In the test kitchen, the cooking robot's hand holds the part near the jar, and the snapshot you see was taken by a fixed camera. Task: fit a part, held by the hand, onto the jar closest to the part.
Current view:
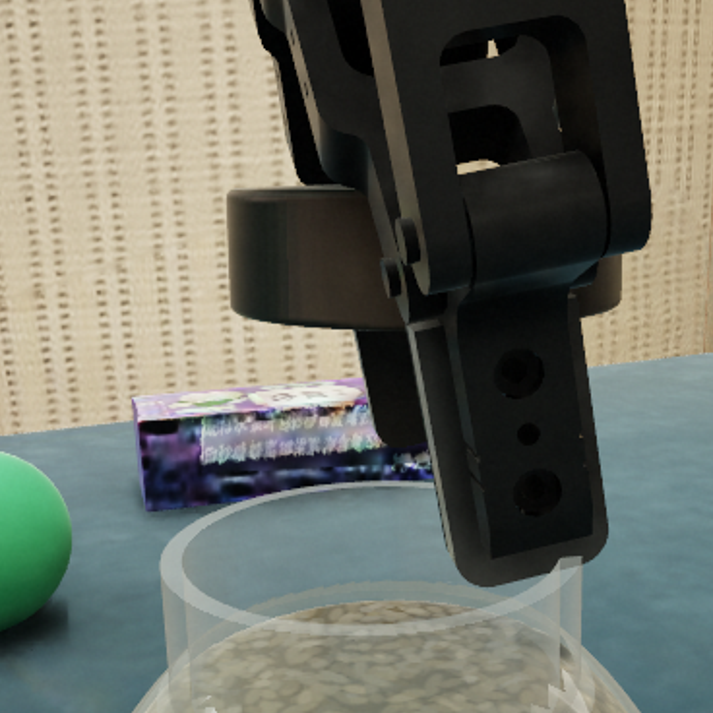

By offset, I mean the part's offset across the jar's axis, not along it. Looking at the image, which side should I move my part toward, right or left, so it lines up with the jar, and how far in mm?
Left, 9 mm

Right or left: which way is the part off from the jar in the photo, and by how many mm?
Right, 9 mm

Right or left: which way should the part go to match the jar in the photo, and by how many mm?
Left, 9 mm

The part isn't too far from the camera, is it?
Yes, it is.

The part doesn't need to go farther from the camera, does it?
No, it doesn't.

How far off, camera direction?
33 mm too far from the camera.
